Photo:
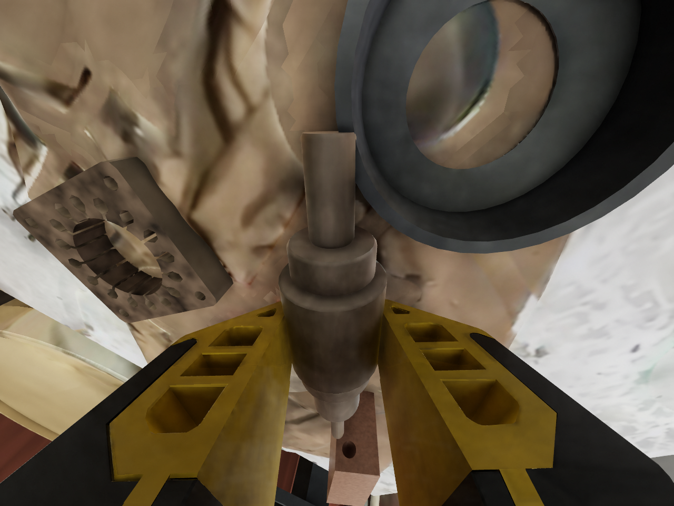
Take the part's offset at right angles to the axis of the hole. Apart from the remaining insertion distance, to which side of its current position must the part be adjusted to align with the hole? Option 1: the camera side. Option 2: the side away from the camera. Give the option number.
1
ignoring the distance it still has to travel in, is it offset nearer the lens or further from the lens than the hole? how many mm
further from the lens, 2.6 mm
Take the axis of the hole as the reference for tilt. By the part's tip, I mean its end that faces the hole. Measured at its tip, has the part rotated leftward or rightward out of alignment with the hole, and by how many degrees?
Rightward, 7°
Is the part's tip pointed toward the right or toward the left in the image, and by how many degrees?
Toward the right, 7°
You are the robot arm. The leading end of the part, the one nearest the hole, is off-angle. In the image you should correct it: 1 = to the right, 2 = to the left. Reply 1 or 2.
2
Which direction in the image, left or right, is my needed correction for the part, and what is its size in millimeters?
Right, 8.2 mm
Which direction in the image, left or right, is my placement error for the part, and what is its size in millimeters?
Left, 8.2 mm
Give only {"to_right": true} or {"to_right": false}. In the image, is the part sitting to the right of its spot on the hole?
{"to_right": false}
